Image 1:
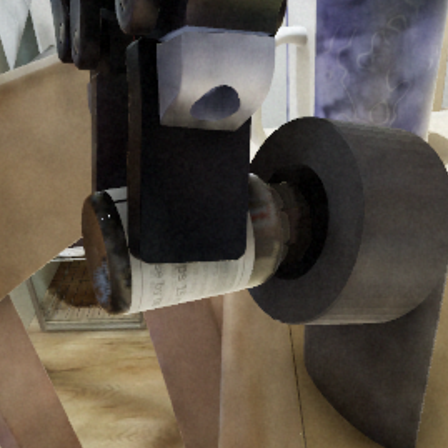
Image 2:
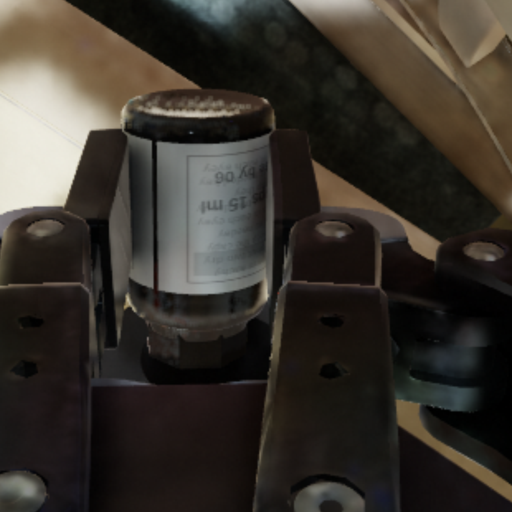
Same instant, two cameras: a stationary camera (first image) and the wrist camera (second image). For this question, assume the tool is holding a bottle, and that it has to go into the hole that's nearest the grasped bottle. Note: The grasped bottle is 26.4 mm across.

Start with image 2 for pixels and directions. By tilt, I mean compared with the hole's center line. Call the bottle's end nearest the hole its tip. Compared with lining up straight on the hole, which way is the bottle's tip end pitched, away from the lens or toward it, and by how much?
Toward the lens, 12°
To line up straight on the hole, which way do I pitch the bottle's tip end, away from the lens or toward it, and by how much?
Away from the lens, 12°
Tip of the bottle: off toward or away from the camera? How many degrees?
Toward, 12°
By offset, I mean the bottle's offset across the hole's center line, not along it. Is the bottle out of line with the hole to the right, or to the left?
left
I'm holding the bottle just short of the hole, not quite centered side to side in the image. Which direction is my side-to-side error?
Leftward.
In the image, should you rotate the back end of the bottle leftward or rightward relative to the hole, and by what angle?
Leftward, 4°
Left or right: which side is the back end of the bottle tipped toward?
Right
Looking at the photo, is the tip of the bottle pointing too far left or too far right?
It's pointing too far left.
